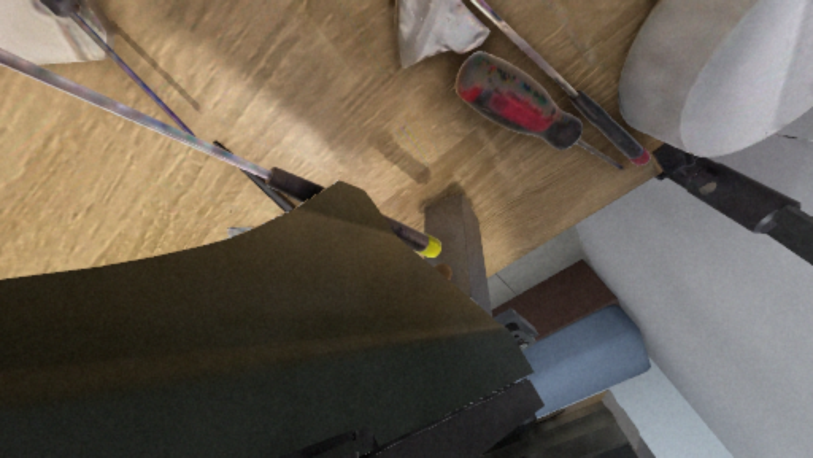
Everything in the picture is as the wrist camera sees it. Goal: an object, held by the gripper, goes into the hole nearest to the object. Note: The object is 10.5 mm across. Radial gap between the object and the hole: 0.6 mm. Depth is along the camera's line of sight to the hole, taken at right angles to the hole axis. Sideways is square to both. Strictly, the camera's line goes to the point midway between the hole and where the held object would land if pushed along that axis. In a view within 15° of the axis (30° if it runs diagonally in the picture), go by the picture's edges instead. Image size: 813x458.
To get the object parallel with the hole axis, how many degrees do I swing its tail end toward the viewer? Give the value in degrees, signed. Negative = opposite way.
-2.4
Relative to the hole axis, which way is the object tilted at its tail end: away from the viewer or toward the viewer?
Toward
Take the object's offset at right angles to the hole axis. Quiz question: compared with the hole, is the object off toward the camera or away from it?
Away from it
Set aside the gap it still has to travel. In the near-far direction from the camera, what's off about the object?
It's too far from the camera.
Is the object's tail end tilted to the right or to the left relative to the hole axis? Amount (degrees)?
Left, 15.2°
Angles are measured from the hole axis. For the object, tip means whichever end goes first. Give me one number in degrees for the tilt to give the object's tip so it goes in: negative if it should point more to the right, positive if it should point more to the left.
+15.2°
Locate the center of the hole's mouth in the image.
[440, 275]
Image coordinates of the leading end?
[435, 248]
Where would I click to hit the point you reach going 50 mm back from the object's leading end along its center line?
[358, 215]
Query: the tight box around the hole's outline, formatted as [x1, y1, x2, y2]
[430, 265, 449, 285]
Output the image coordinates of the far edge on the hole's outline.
[434, 268]
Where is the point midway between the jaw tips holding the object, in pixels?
[323, 194]
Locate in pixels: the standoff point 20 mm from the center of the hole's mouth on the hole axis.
[421, 256]
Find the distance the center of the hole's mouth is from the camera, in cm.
15.7 cm
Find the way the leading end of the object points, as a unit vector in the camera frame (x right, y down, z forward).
[0.68, 0.32, 0.66]
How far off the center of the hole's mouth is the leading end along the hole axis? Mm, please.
12.2 mm
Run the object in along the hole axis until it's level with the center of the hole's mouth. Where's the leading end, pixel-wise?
[445, 260]
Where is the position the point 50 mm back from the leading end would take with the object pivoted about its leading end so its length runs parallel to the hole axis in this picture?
[377, 187]
